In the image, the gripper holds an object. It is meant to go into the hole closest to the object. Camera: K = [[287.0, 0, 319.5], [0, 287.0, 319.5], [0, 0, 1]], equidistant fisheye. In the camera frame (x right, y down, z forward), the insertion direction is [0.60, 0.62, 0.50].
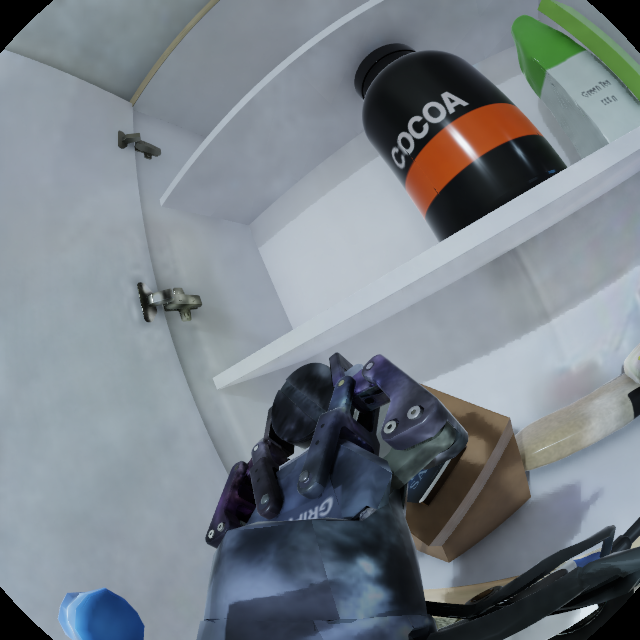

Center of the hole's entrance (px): (420, 460)
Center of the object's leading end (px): (415, 457)
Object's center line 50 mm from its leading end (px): (393, 446)
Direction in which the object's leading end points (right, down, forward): [0.65, 0.56, 0.52]
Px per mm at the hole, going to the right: 0.9
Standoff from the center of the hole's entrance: 5.8 mm
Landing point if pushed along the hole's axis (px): (417, 459)
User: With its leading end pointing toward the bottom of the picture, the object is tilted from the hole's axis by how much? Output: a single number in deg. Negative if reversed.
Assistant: -3.2
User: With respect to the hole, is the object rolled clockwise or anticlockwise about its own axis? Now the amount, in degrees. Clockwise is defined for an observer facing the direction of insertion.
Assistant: Clockwise, 0.8°
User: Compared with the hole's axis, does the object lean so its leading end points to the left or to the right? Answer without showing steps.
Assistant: Right
